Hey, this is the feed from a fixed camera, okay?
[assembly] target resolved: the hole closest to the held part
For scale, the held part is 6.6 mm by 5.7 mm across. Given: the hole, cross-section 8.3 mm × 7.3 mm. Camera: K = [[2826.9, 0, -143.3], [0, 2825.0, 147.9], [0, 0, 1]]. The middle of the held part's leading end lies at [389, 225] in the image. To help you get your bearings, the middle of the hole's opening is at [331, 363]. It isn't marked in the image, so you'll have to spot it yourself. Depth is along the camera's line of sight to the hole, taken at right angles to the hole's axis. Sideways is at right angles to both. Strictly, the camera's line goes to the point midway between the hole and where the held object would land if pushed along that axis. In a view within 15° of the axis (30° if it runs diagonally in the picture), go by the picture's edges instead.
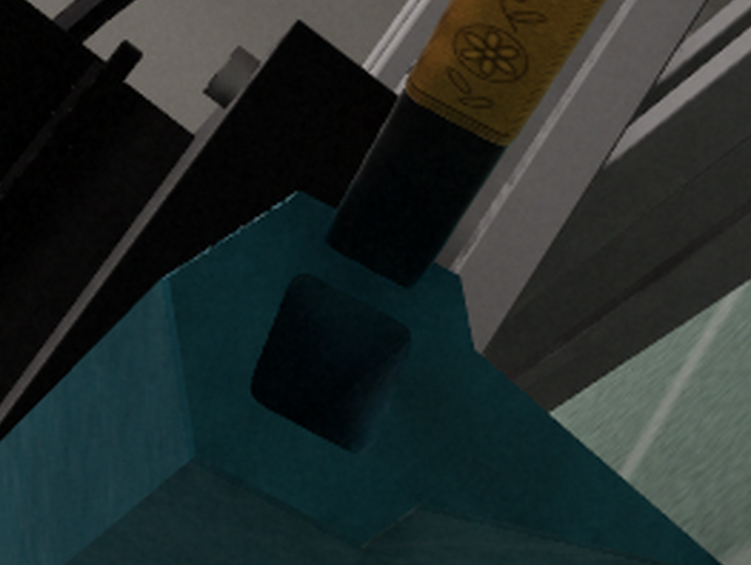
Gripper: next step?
Swing the held part's back end 8° toward the bottom of the picture and 8° away from the viewer, pivoting on its leading end. Turn it 6° anticlockwise, as seen from its back end. Move the held part 3.5 mm toward the bottom of the picture and 5.4 mm toward the viewer. Then slide it straight in.
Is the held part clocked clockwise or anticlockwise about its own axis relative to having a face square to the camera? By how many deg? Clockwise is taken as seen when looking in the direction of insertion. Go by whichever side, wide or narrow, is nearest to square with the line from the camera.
2° anticlockwise
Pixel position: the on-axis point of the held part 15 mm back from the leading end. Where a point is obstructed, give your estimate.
[466, 97]
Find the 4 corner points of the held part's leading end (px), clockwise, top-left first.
[368, 152], [463, 202], [411, 300], [315, 247]
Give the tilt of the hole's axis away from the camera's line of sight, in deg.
31
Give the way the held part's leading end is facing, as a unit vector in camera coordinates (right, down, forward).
[-0.07, 0.42, 0.90]
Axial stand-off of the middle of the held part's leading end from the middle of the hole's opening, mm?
4.4 mm
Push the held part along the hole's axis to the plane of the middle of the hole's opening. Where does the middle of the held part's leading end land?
[354, 256]
